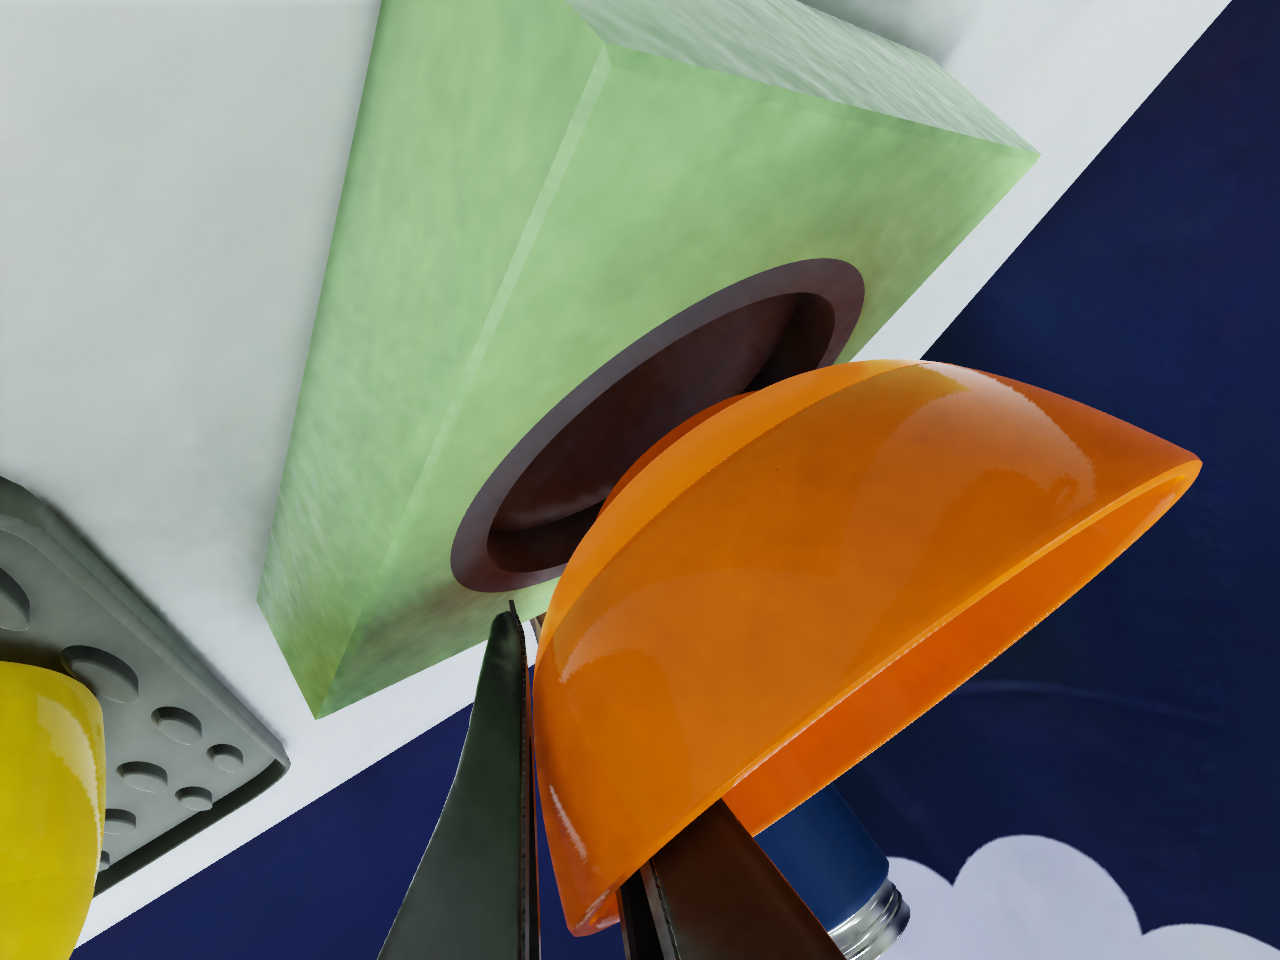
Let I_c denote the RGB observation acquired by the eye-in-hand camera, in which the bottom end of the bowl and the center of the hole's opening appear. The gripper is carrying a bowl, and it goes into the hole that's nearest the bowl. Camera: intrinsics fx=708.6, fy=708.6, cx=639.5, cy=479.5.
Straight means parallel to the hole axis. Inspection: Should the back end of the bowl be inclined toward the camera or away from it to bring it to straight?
The back end should be inclined 12° away from the camera.
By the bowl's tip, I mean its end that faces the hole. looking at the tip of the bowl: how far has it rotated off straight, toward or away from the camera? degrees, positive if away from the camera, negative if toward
+12°
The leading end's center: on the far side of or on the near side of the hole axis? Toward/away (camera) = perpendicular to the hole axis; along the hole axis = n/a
Far side
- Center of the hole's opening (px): (669, 449)
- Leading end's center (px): (702, 488)
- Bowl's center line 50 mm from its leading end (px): (869, 697)
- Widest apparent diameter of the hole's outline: 426 px
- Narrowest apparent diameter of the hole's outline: 134 px
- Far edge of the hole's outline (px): (698, 487)
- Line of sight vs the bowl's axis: 64°
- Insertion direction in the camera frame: [-0.57, -0.77, 0.29]
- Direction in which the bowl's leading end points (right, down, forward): [-0.52, -0.70, 0.49]
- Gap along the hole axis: 9.8 mm
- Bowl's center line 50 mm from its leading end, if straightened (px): (864, 700)
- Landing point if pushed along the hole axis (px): (674, 452)
